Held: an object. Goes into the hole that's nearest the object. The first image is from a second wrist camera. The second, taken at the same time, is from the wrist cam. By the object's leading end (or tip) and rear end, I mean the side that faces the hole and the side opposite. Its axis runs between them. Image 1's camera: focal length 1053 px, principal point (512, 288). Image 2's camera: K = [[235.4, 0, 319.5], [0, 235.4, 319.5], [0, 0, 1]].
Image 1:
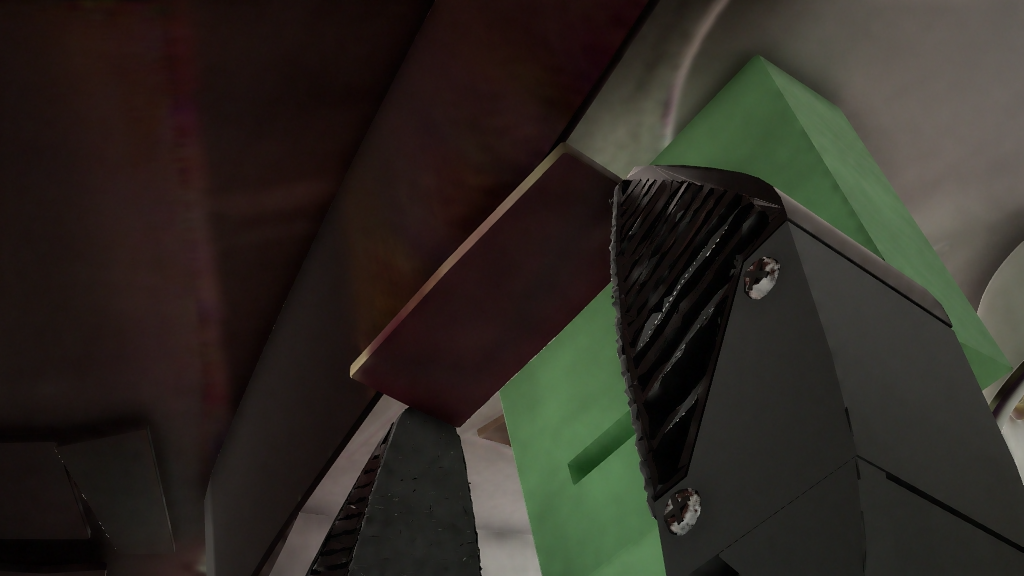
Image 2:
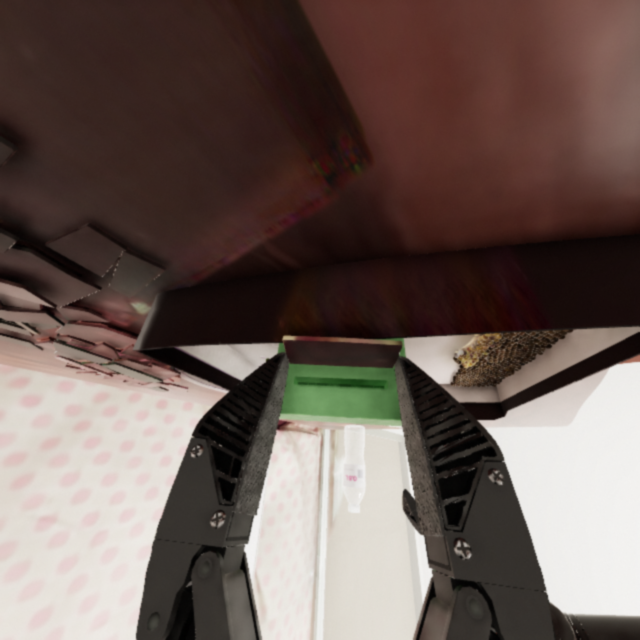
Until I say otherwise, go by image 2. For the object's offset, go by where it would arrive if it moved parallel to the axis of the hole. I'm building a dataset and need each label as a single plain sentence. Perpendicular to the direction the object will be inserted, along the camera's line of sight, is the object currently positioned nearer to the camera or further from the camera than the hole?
It is positioned further from the camera.
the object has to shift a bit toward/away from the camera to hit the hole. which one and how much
toward, 2.3 mm
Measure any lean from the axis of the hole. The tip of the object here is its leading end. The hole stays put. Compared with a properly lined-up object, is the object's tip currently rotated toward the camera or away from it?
The tip is rotated 10.2° toward the camera.
